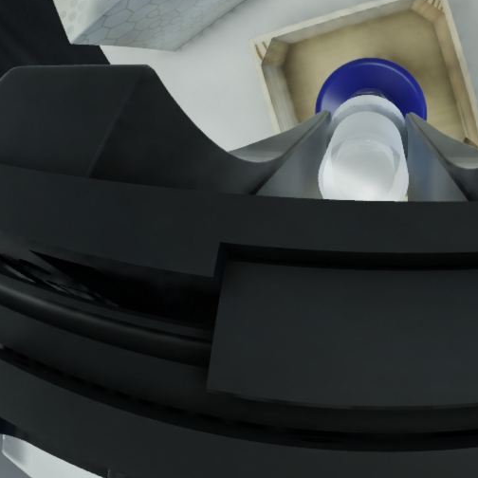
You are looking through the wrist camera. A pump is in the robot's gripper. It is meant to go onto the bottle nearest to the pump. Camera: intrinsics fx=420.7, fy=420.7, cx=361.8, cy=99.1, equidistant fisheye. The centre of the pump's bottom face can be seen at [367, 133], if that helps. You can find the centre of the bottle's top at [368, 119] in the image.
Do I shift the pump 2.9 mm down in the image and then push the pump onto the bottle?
No. That move goes the wrong way. Swing the pump's back end 5° up in the image, pivoting on its leading end. Move the pump 2.9 mm up in the image. Then guide it straight on.
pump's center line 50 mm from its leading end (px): [363, 181]
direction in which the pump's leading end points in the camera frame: [0.04, -0.15, 0.99]
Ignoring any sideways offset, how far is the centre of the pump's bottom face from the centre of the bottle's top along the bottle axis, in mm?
Can't tell exactly from nearly end-on: roughly 9 to 27 mm. A side view would settle it.
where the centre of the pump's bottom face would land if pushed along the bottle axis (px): [370, 126]
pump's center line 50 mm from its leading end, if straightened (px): [358, 164]
